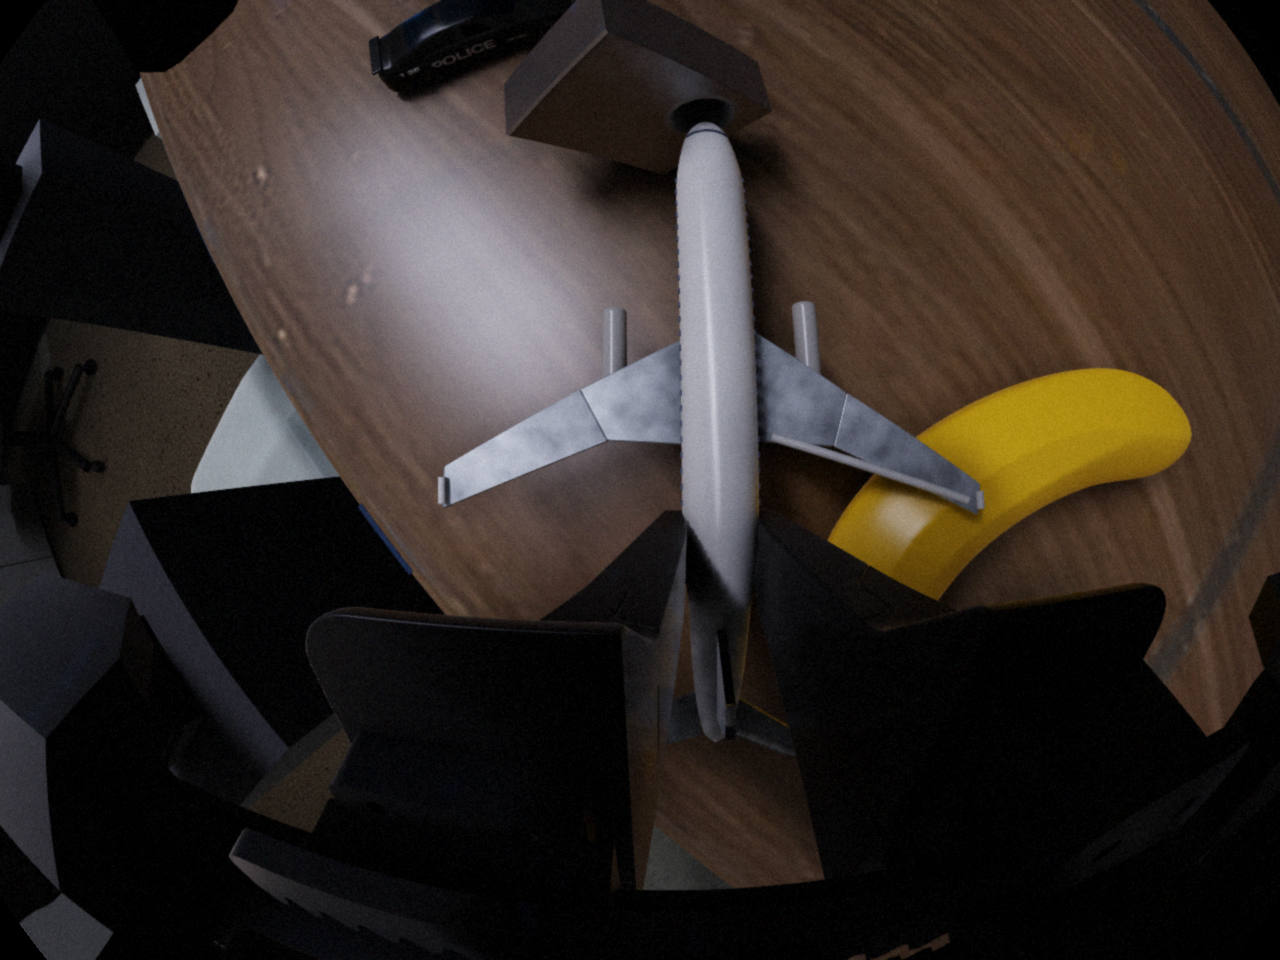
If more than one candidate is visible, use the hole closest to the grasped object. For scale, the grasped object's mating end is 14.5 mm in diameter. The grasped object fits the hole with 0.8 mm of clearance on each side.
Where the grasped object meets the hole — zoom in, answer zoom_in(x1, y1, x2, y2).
zoom_in(620, 40, 890, 310)
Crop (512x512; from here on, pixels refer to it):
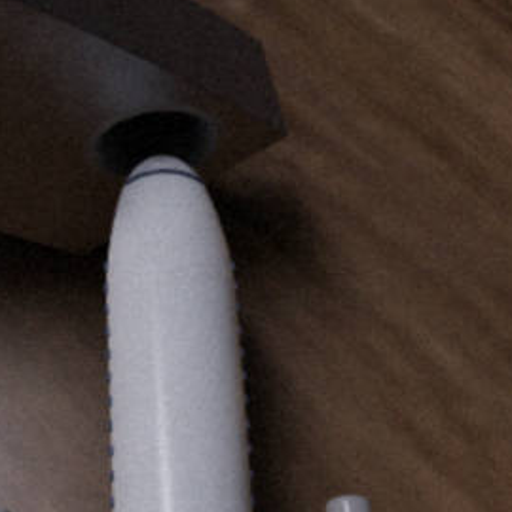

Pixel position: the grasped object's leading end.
(161, 161)

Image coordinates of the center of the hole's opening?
(156, 146)

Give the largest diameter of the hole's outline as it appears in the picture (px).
122 px

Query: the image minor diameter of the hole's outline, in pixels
65 px

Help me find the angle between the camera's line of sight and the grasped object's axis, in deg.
50°

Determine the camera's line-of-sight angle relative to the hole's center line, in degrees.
55°

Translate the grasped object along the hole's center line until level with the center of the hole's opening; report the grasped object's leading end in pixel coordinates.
(157, 146)

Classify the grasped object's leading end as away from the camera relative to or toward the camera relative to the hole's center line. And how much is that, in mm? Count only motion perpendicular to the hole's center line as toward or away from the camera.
Away, 0.1 mm

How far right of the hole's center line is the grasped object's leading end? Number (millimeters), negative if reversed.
0.2

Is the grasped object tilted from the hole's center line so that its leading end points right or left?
Right

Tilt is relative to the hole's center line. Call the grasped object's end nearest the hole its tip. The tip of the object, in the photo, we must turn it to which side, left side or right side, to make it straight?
left

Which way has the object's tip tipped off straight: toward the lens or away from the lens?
Away from the lens, by 6°.

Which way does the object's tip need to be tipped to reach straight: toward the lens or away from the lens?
Toward the lens, by 6°.
